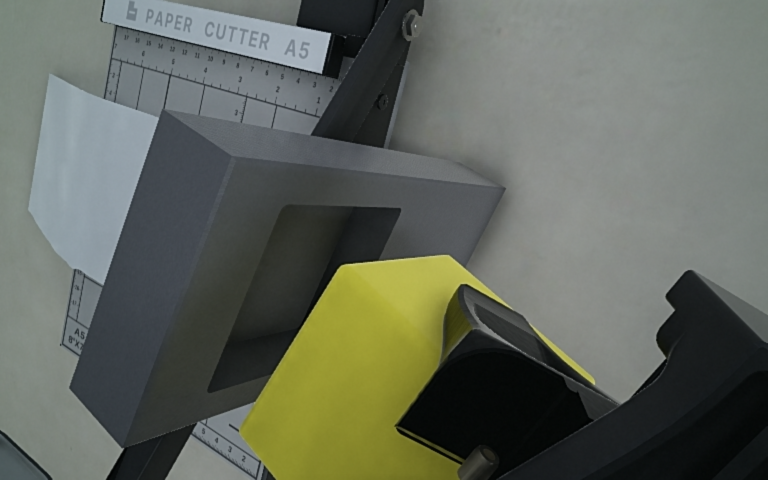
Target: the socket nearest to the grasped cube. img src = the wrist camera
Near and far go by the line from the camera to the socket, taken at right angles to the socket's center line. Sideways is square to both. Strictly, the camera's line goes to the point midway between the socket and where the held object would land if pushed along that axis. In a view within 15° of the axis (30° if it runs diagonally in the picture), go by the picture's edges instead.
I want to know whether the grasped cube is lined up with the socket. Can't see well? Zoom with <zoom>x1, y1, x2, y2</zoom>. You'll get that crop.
<zoom>130, 50, 510, 430</zoom>
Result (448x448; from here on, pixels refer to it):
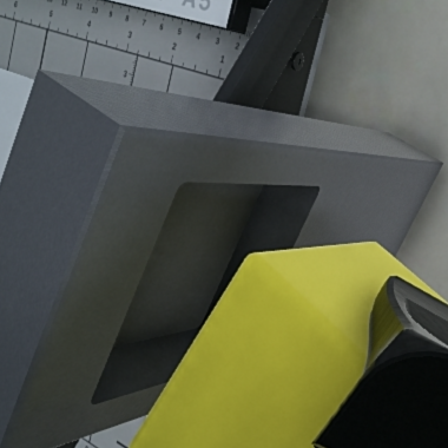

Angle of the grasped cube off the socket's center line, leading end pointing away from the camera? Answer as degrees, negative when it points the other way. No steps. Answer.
-4

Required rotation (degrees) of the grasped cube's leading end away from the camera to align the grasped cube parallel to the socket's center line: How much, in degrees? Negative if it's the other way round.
4

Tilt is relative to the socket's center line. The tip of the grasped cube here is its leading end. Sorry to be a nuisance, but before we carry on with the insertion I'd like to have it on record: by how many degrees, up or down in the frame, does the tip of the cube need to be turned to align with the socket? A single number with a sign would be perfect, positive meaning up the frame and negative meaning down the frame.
-7°

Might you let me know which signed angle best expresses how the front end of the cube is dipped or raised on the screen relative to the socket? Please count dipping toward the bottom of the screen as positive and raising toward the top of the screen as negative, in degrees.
-7°

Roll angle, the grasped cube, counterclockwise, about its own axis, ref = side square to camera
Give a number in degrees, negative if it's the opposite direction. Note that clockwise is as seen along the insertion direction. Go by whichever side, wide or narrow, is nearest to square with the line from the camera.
30

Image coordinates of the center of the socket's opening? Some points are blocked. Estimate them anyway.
(215, 286)

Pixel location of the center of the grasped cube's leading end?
(258, 335)

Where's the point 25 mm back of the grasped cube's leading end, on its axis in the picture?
(326, 403)

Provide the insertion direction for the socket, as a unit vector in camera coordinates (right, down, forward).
[-0.75, -0.49, 0.45]

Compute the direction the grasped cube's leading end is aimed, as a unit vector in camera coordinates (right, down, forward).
[-0.69, -0.61, 0.40]

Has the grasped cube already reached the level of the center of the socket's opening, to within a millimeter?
No

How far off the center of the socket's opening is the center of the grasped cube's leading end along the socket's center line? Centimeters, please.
1.81 cm

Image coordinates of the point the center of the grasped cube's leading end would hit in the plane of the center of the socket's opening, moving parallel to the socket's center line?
(209, 297)

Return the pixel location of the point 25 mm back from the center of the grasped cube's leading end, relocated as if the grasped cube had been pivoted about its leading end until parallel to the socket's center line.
(333, 393)
